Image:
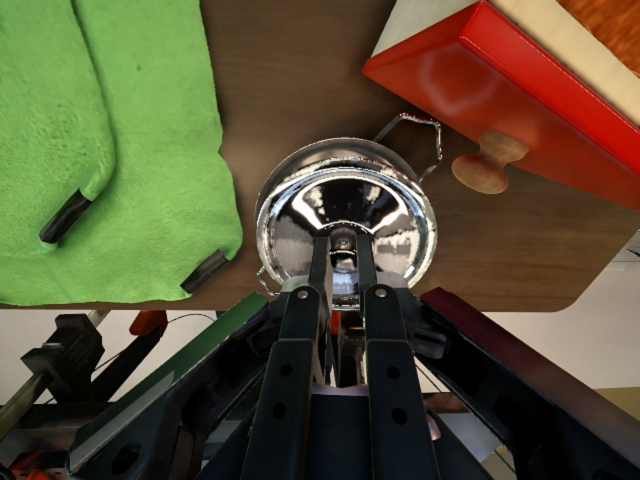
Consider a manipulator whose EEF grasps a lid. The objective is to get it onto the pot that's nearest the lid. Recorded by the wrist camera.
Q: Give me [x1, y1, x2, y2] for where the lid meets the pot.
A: [200, 50, 510, 360]
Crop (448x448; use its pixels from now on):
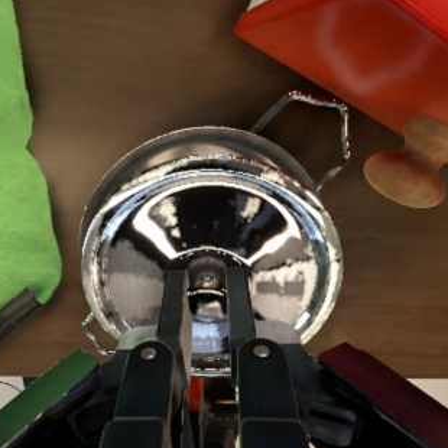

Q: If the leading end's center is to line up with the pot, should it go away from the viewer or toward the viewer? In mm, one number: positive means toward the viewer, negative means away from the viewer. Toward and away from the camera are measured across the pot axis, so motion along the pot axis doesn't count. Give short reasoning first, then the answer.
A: Leading end at [207, 284], pot at [202, 257]
Gap along the axis ≈ 10.8 mm
Pushed straight on, it lands at [203, 269]
Its miss has a component of 12.1 px away from the viewer
Scale that way ≈ 2.09 px/mm
Offset = 12.1 / 2.09 = 5.8 mm
=> 5.8

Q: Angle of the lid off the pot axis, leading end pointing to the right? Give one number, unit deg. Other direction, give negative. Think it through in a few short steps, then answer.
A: Leading end at [207, 284]
10 mm back along its center line: [207, 299]
If it were straight, that would be at [211, 299]
The difference has a component of 3.6 px to the left
At about 2.76 px/mm, that's 3.6 / 2.76 = 1.3 mm
Its rear end leans asin(1.3 / 10) = 7° that way, so its leading end points to the right
=> 7
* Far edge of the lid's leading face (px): [229, 371]
